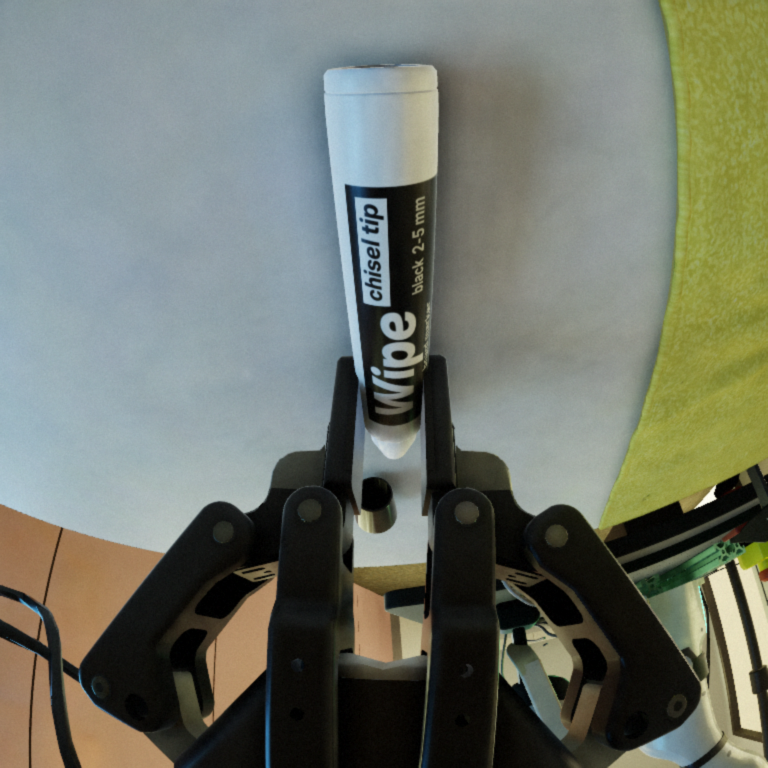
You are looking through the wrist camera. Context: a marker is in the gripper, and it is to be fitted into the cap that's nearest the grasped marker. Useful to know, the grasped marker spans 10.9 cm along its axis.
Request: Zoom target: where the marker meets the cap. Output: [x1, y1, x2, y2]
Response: [270, 340, 510, 580]
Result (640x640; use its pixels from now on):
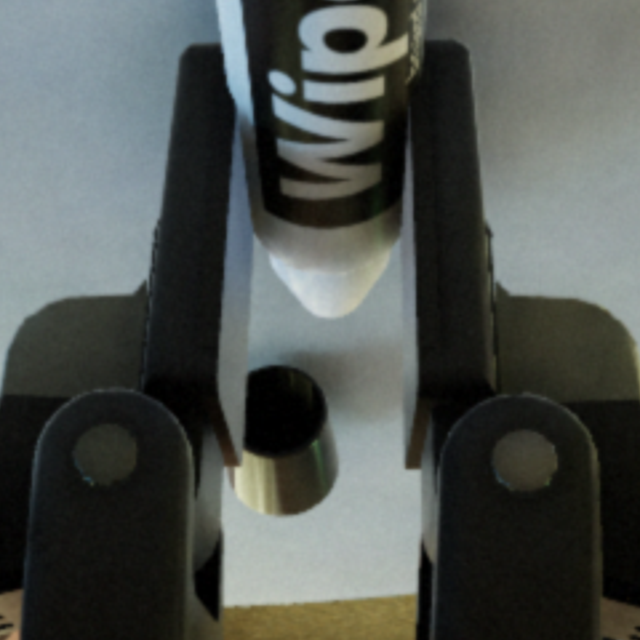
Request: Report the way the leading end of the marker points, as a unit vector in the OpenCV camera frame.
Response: [0.04, 0.66, 0.75]
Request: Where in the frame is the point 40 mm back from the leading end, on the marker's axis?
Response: (324, 66)
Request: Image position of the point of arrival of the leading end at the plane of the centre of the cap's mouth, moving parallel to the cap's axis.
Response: (333, 418)
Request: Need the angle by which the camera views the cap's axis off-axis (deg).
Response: 26 deg
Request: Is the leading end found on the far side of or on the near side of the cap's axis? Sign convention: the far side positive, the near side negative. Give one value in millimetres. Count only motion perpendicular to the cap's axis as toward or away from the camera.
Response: -2
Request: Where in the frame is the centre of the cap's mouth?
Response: (275, 409)
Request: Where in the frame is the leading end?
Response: (331, 290)
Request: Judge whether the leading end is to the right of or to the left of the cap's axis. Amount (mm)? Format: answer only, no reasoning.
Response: Right, 9 mm
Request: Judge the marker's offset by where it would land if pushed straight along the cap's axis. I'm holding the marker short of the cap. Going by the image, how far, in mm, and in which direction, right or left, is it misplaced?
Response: 9 mm, right
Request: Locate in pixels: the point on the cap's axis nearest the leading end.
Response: (259, 280)
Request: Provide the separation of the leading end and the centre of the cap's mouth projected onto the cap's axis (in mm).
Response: 37 mm
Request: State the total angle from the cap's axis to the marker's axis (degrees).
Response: 1 deg
